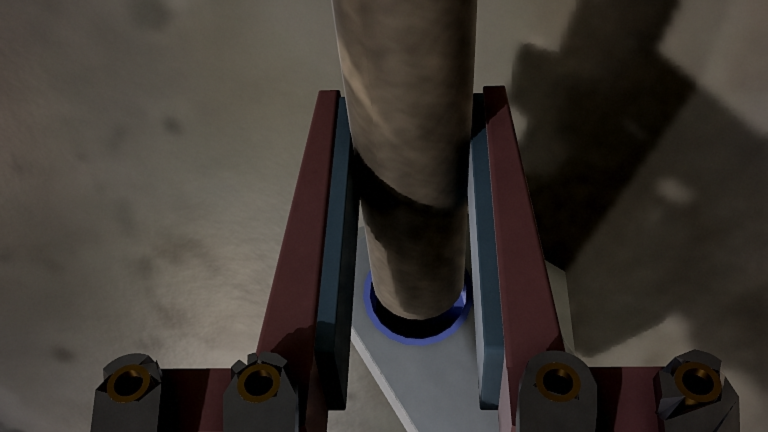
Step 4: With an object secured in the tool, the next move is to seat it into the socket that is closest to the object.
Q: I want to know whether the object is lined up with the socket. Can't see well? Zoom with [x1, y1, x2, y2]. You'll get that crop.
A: [260, 30, 620, 390]
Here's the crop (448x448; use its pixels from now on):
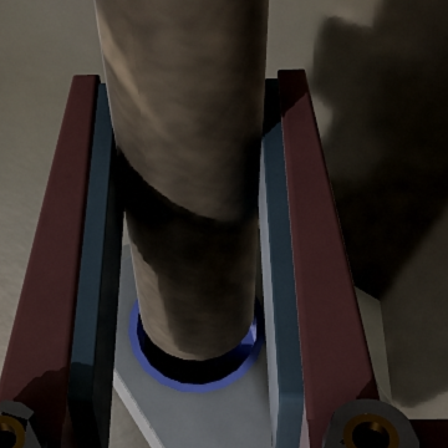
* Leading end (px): [197, 312]
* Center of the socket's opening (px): [196, 326]
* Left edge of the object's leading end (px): [142, 317]
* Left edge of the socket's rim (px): [136, 332]
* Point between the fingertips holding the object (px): [189, 130]
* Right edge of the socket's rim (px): [256, 320]
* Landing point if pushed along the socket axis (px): [197, 318]
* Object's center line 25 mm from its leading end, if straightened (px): [192, 264]
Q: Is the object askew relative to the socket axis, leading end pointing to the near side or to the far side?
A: Near side
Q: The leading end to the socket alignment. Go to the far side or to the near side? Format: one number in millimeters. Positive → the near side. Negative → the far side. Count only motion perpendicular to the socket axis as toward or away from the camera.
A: 1.7
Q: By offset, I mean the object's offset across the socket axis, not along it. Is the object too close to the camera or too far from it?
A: Too far
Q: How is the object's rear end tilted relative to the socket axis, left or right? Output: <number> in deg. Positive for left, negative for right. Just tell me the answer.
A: -1
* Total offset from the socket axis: 1.8 mm
